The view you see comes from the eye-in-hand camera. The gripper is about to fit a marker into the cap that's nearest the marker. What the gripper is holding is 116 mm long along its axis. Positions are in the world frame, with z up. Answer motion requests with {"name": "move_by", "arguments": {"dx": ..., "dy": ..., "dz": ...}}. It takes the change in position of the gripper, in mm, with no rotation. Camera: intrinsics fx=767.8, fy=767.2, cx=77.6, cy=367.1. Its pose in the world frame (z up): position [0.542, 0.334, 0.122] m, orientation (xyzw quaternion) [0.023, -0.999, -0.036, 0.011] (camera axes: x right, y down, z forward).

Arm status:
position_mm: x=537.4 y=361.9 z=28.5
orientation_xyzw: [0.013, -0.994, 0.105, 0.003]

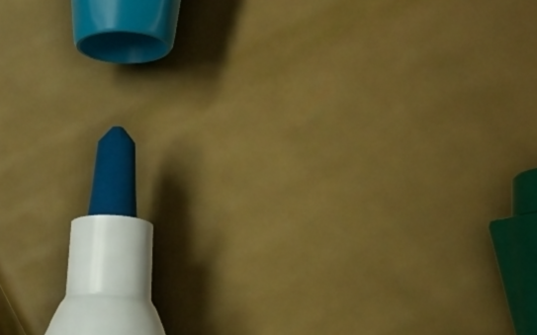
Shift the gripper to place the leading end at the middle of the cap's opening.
{"name": "move_by", "arguments": {"dx": -0.4, "dy": -10.4, "dz": -2.3}}
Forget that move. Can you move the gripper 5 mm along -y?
{"name": "move_by", "arguments": {"dx": 0.0, "dy": -5.0, "dz": 0.0}}
